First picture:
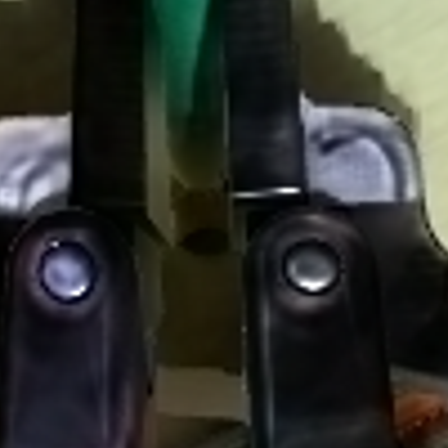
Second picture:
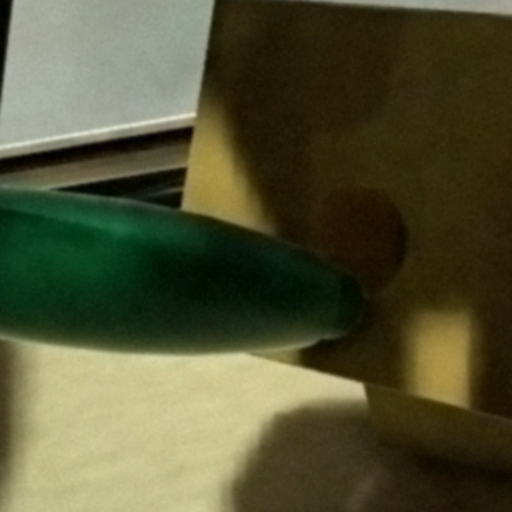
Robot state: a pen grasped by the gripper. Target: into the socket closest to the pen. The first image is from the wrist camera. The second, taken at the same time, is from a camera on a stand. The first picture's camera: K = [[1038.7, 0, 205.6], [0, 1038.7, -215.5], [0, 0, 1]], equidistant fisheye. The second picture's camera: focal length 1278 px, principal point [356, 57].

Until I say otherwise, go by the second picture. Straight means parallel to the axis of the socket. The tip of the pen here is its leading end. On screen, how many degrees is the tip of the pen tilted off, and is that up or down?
4°, down

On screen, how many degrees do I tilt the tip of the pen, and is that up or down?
4°, up

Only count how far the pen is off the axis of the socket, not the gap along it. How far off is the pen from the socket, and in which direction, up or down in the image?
7.0 mm down

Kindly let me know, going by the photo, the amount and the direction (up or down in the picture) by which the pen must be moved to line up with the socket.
Up, 7.0 mm

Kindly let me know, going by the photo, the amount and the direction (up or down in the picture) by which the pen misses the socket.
Down, 7.0 mm
